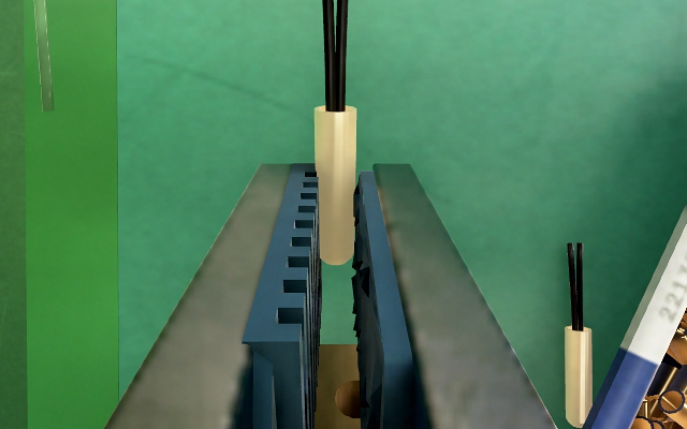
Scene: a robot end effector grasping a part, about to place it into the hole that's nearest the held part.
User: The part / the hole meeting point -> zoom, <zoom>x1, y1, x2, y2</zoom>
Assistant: <zoom>170, 9, 590, 429</zoom>
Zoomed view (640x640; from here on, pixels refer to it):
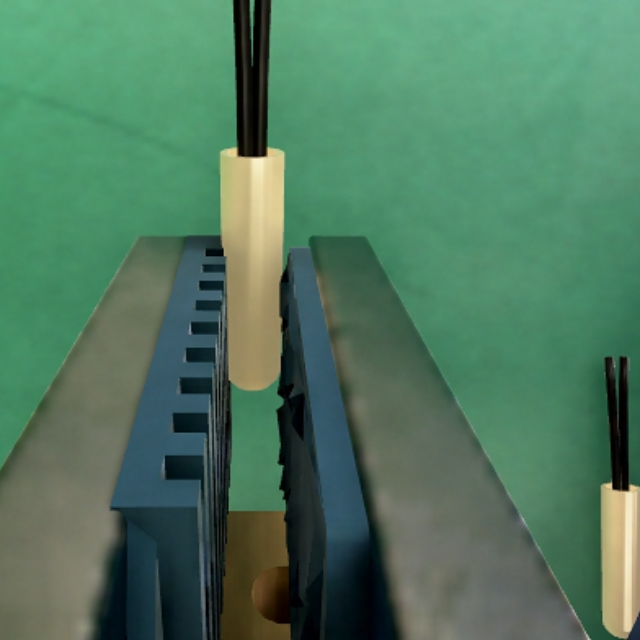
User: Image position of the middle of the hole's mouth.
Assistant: [285, 593]
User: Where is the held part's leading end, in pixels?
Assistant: [252, 381]
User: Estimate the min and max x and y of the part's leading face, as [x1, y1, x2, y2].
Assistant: [224, 369, 280, 395]
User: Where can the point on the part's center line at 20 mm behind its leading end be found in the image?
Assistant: [252, 186]
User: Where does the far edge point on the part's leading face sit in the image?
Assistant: [253, 369]
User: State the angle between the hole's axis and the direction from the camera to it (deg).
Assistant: 40
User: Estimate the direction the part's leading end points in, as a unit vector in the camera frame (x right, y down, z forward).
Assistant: [-0.01, 0.93, 0.38]
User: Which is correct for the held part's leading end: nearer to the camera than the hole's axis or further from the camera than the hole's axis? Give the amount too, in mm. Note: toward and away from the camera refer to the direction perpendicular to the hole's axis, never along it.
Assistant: 9 mm further
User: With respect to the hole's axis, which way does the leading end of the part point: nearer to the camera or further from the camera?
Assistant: nearer
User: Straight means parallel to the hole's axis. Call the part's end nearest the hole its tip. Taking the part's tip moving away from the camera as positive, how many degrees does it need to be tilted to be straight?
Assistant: 6°
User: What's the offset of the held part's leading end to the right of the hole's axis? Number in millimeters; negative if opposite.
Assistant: -4
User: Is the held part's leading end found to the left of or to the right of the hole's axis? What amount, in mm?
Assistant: 4 mm left
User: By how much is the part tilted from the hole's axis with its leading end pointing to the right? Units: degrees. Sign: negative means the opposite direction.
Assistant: 1
